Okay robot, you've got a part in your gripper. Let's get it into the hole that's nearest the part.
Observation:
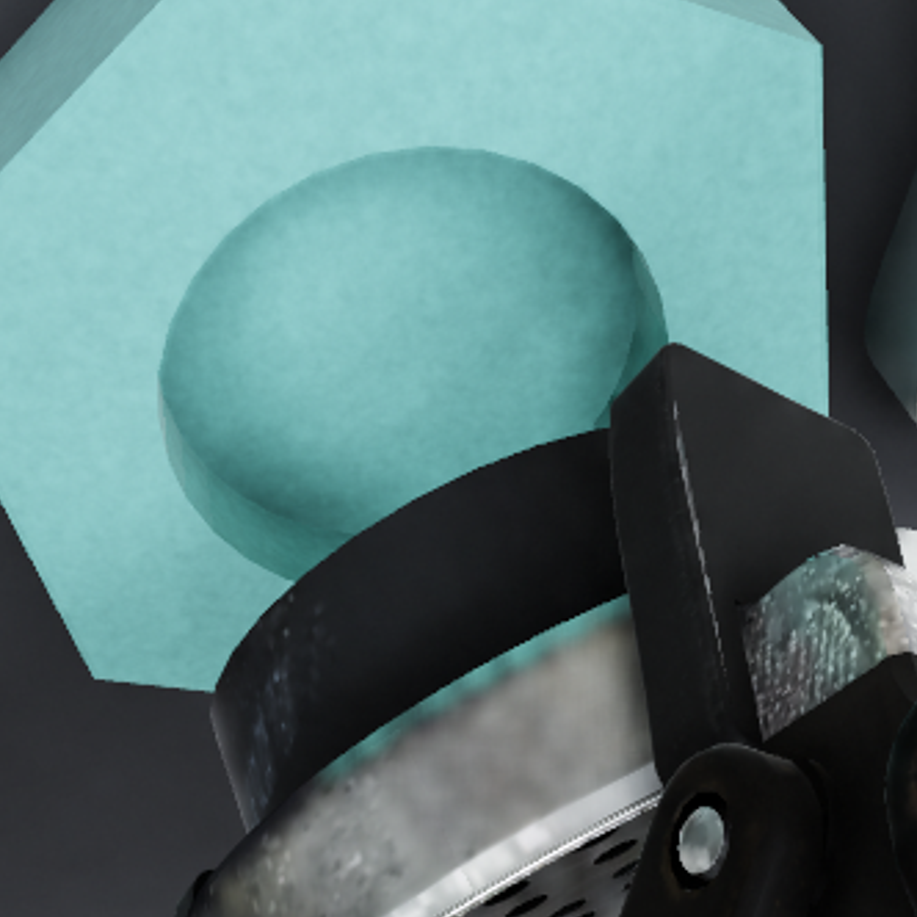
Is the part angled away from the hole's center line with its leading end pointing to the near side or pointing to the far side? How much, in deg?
25° to the near side

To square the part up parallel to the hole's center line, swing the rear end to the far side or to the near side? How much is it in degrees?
25° to the near side

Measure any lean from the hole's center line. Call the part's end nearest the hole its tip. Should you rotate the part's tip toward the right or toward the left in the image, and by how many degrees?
Toward the right, 11°

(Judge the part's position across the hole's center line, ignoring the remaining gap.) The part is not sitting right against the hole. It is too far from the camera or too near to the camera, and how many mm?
Too near to the camera, by 3 mm.

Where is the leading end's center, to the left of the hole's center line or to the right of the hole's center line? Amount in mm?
0 mm
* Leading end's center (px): (483, 610)
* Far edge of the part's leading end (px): (492, 711)
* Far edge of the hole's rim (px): (477, 585)
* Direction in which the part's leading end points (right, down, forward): [-0.45, -0.83, 0.33]
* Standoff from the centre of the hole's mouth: 46 mm
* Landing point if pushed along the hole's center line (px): (411, 378)
